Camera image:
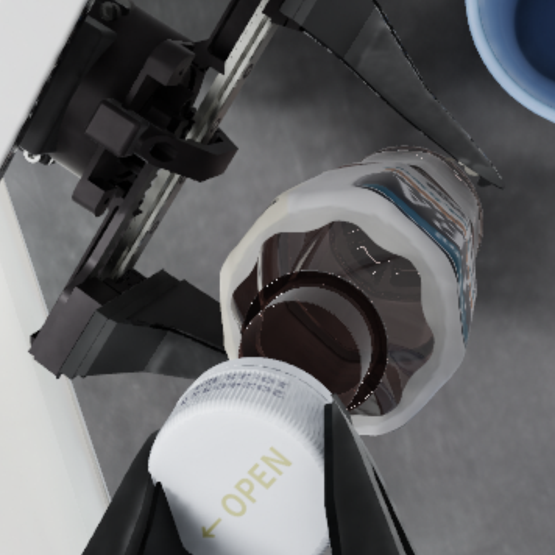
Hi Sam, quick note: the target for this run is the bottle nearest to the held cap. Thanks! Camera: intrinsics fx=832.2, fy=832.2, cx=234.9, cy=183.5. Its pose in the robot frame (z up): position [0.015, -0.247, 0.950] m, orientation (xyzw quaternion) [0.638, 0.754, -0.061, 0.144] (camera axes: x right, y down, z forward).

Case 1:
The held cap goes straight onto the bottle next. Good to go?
Not yet. Swing the held cap's rear end 9° up in the image, pivoting on its leading end. Move the held cap 5 mm up in the image. Then slide it straight on.
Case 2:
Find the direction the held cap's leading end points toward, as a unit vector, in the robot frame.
[-0.14, -0.05, -0.99]
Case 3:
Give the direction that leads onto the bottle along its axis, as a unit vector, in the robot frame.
[0.00, 0.00, -1.00]
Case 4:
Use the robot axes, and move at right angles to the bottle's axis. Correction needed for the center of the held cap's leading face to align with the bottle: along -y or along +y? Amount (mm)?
1 mm -y
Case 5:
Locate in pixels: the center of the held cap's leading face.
[264, 440]
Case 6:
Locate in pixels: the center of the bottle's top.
[298, 363]
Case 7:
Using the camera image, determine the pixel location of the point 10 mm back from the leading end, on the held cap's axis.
[248, 475]
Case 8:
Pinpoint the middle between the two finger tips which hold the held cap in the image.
[250, 437]
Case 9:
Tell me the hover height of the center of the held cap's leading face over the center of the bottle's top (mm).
25
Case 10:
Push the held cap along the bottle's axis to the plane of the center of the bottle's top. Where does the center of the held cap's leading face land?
[298, 389]
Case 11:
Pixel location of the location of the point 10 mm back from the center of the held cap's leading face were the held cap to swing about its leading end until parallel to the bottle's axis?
[247, 465]
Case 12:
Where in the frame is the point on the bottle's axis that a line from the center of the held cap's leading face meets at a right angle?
[263, 409]
